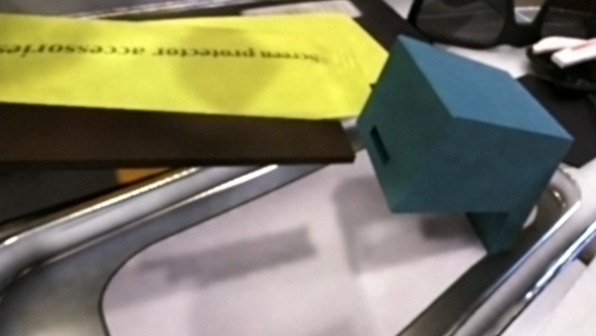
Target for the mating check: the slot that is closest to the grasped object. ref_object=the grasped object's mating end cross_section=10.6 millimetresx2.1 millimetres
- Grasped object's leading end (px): (347, 141)
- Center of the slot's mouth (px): (379, 145)
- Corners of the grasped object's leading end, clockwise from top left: (342, 120), (356, 156), (353, 163), (340, 127)
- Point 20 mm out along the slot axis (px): (288, 135)
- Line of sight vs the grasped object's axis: 68°
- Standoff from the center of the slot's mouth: 9.4 mm
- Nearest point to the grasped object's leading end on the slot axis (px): (340, 141)
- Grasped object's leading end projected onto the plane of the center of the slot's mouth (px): (387, 145)
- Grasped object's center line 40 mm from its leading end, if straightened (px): (74, 110)
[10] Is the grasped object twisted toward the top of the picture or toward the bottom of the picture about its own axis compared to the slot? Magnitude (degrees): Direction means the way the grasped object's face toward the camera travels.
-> Down, 2°
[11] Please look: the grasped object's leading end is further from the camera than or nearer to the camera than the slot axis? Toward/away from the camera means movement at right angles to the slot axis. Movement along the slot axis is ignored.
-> Nearer
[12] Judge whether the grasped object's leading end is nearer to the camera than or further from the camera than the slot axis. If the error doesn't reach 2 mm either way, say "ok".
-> Nearer
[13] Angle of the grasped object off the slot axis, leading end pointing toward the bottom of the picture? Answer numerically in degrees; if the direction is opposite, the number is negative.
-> -6
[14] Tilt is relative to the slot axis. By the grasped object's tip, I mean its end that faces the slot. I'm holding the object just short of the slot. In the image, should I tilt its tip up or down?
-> Down
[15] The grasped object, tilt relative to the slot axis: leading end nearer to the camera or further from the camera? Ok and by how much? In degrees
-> Nearer, 2°
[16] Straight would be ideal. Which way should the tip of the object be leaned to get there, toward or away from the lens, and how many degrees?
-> Away from the lens, 2°
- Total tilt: 6°
